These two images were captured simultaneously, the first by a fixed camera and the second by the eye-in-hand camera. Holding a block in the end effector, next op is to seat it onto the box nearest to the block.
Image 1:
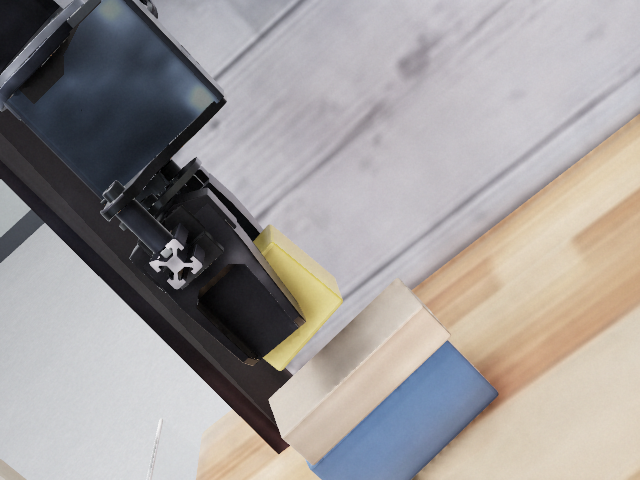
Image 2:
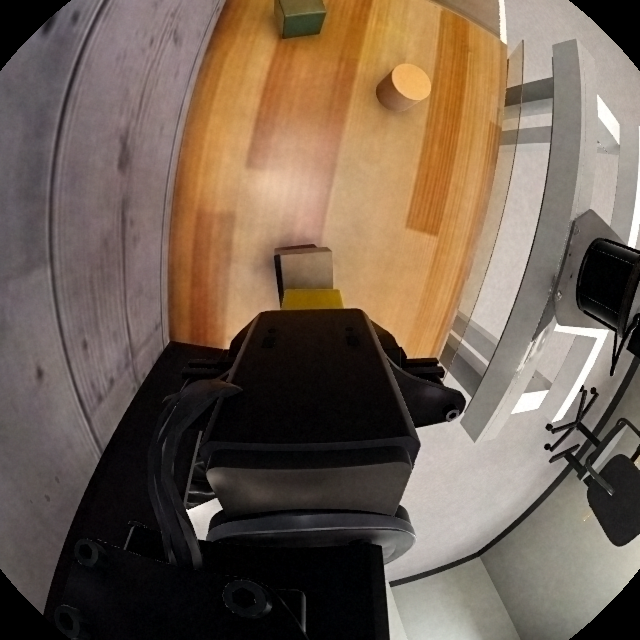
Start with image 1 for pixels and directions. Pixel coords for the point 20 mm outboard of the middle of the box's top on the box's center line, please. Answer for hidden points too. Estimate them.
[298, 313]
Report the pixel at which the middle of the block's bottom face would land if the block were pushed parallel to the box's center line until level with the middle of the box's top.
[340, 354]
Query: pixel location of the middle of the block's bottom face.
[309, 324]
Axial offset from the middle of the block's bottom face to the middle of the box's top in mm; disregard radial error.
14.8 mm
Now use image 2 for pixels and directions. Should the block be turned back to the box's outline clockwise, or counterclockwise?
counterclockwise
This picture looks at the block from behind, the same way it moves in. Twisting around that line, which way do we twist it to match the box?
Counterclockwise.
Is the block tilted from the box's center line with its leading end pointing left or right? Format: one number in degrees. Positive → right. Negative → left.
8.5
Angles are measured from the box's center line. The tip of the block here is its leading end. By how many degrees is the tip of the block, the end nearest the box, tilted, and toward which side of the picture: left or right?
8.5° to the right
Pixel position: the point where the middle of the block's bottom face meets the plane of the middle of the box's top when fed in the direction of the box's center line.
[309, 304]
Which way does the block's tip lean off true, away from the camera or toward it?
Toward
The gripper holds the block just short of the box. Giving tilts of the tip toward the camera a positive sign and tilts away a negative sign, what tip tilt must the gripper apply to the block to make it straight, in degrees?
-3.6°
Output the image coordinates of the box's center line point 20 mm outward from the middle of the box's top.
[314, 318]
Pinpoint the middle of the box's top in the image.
[309, 304]
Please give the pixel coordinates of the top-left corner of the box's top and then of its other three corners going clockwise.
[279, 255], [332, 250], [335, 347], [289, 352]
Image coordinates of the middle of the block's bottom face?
[312, 314]
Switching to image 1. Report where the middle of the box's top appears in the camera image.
[341, 354]
